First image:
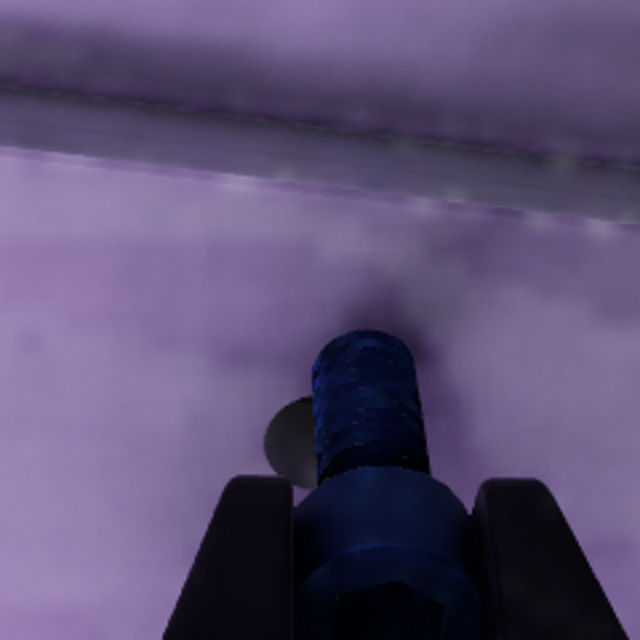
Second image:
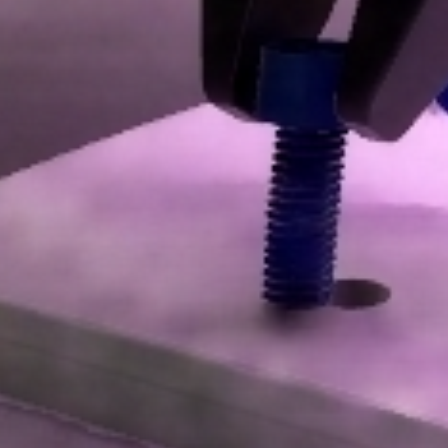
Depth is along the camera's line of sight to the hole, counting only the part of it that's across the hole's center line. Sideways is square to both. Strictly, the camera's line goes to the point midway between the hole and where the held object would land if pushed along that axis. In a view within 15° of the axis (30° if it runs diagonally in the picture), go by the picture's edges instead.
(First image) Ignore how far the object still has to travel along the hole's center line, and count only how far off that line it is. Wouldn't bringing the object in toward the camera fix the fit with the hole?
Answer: No

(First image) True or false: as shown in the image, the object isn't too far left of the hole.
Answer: True

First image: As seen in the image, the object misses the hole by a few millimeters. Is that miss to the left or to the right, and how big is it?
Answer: To the right, 4.0 mm

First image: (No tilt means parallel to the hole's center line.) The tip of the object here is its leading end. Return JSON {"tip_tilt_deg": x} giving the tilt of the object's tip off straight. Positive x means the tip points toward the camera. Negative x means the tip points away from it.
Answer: {"tip_tilt_deg": 4}

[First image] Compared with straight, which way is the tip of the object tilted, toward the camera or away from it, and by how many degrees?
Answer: Toward the camera, 4°

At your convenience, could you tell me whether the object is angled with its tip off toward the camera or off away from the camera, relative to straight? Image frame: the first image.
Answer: Toward
